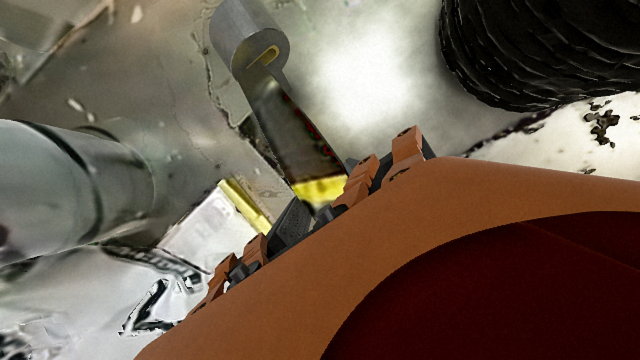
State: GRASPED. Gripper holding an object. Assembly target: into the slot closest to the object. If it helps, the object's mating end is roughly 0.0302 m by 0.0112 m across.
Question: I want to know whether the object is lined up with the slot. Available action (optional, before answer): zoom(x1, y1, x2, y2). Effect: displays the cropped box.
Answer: zoom(150, 0, 340, 190)
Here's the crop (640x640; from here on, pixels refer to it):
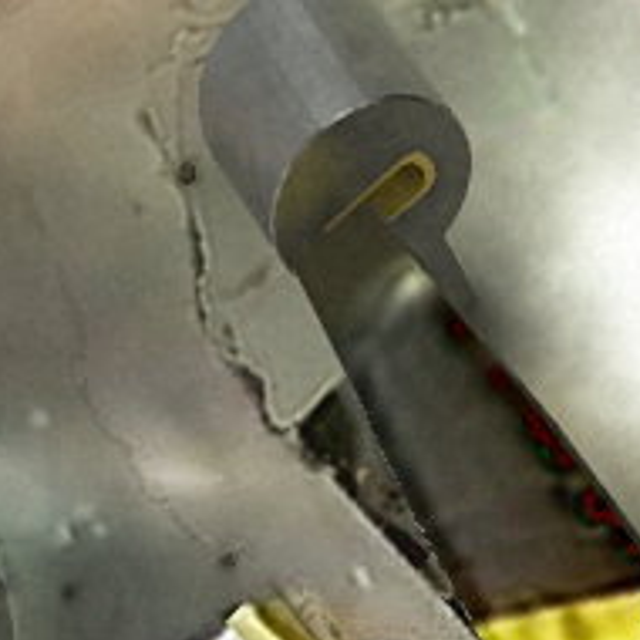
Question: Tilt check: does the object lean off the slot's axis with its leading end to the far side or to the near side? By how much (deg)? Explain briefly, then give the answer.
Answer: Leading end at (338, 242)
50 mm back along its center line: (435, 393)
If it were straight, that would be at (442, 399)
The difference has a component of 8.3 px to the near side
At about 1.67 px/mm, that's 8.3 / 1.67 = 5.0 mm
Its back end leans asin(5.0 / 50) = 6° that way, so its leading end points to the far side
Answer: Far side, 6°
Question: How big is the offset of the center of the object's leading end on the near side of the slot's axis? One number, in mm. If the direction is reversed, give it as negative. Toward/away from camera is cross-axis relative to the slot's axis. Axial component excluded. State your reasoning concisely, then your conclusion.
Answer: Leading end at (338, 242), slot at (378, 207)
Gap along the axis ≈ 12.0 mm
Pushed straight in, it lands at (313, 205)
Its miss has a component of 40.2 px to the near side
Scale that way ≈ 2.76 px/mm
Offset = 40.2 / 2.76 = 14.6 mm
Answer: 14.6
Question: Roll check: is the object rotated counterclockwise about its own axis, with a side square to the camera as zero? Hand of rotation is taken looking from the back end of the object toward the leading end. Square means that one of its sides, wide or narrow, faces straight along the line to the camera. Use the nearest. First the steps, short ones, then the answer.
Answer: Across its leading end, its midline runs from (299, 276) to (378, 207)
Square to the camera, that would run from (293, 271) to (383, 213)
So it's rolled about 10° counterclockwise
Answer: Yes
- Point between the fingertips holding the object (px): (598, 634)
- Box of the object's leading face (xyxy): [292, 200, 383, 282]
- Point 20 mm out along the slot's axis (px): (417, 264)
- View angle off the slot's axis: 53°
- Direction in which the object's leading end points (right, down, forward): [-0.54, -0.83, 0.13]
